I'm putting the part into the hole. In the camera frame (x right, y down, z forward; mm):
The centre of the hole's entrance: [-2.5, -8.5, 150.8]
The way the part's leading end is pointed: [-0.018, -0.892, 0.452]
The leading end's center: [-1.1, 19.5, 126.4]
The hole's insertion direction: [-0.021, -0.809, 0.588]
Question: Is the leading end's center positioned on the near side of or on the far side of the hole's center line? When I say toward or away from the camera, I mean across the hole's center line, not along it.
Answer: near side

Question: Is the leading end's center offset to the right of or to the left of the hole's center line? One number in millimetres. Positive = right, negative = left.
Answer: +0.5

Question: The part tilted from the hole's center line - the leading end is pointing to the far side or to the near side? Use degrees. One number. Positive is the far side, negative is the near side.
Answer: -9
